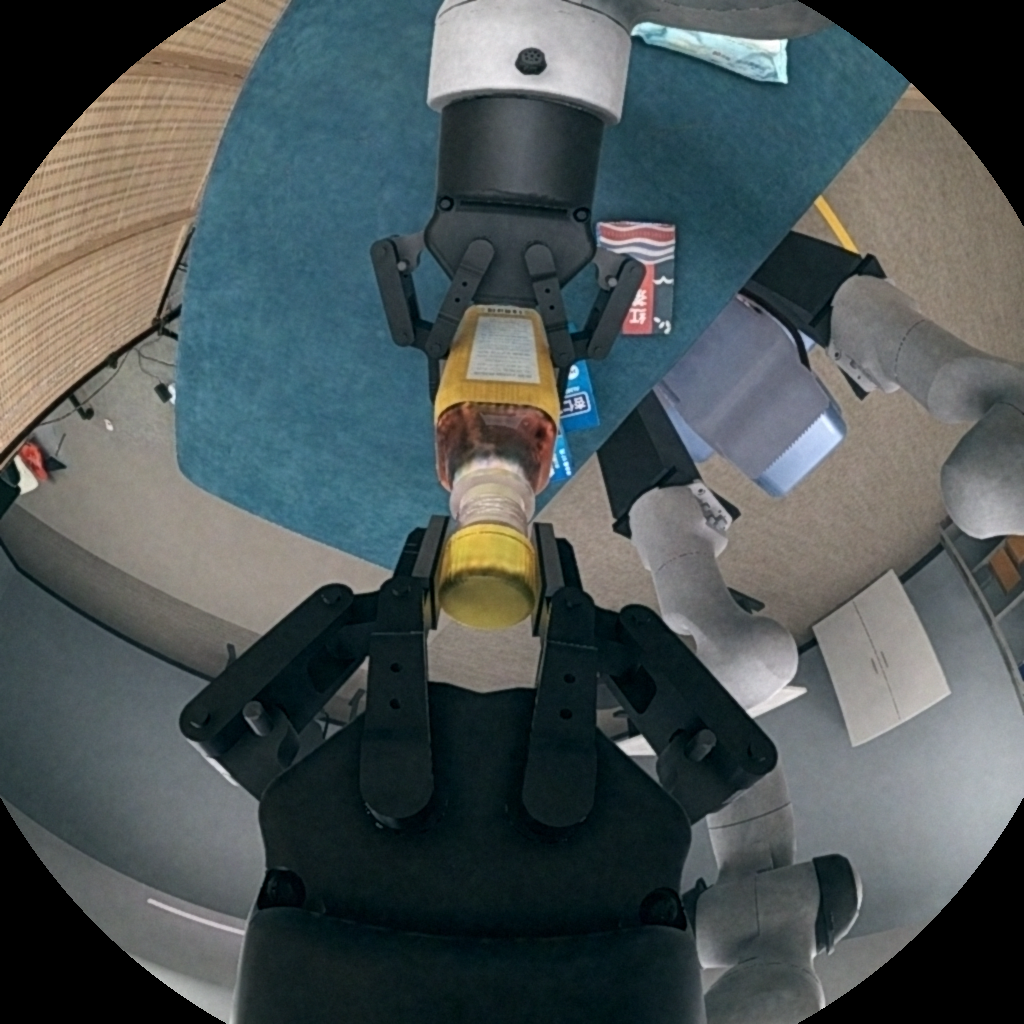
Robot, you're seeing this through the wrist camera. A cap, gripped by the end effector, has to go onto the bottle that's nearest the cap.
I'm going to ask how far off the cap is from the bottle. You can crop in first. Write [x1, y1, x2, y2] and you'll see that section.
[400, 510, 560, 670]
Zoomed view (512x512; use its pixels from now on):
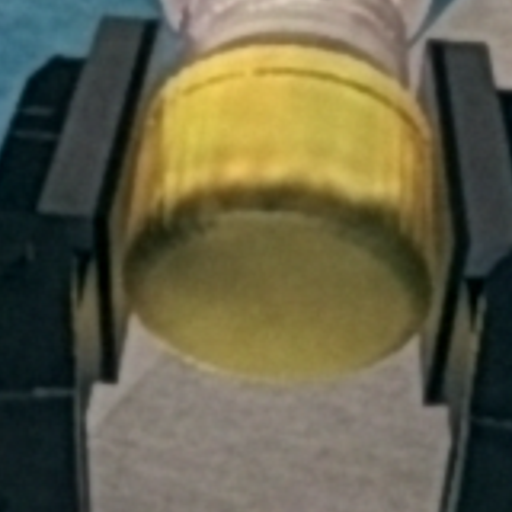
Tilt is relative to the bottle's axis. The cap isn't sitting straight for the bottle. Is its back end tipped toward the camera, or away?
Toward
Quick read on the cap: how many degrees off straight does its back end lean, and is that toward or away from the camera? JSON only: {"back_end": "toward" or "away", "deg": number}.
{"back_end": "toward", "deg": 2}
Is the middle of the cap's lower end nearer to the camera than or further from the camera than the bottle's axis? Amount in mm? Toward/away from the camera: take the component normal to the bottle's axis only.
Nearer, 2.0 mm
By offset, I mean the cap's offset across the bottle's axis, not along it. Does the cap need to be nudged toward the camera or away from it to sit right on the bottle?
Away from it
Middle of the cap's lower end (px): (286, 143)
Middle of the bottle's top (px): (290, 108)
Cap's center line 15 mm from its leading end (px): (279, 256)
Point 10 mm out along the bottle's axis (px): (286, 179)
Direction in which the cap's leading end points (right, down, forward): [0.01, -0.67, 0.74]
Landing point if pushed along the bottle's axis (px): (289, 96)
